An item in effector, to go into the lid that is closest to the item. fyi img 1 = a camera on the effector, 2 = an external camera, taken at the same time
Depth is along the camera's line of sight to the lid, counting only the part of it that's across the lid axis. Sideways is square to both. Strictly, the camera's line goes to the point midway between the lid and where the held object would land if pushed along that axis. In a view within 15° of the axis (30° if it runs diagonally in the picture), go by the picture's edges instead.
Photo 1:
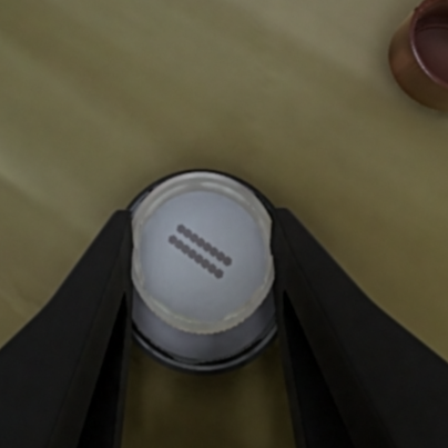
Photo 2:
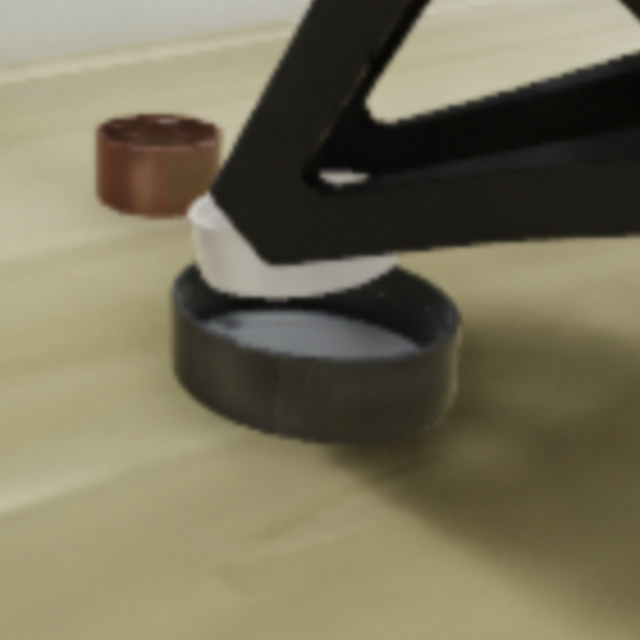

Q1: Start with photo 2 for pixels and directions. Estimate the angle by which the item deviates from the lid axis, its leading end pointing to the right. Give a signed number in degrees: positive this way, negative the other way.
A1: 11

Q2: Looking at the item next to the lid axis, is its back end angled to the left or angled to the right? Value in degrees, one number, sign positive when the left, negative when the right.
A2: 11

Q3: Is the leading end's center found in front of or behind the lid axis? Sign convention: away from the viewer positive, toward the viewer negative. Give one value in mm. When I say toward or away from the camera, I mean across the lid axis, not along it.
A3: 0.4

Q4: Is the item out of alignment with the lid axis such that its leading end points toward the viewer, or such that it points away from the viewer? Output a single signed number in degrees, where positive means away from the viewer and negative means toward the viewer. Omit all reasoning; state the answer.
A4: -2

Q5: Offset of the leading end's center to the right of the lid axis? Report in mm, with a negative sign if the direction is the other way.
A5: -2.1
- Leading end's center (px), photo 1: [201, 256]
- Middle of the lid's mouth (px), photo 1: [201, 266]
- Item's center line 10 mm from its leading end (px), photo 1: [201, 246]
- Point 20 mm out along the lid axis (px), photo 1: [204, 268]
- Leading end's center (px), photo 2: [296, 264]
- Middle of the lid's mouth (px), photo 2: [309, 297]
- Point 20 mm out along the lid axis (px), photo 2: [314, 180]
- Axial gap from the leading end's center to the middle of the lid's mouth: 5.4 mm
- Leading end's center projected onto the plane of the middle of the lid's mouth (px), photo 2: [295, 295]
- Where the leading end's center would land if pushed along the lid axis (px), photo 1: [200, 256]

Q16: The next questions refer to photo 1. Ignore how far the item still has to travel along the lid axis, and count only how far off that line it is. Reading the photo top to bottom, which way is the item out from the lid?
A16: Toward the top

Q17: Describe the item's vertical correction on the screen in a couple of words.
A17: Move it down

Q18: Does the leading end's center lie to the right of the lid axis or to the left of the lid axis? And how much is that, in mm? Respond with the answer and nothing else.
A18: 0.1 mm left
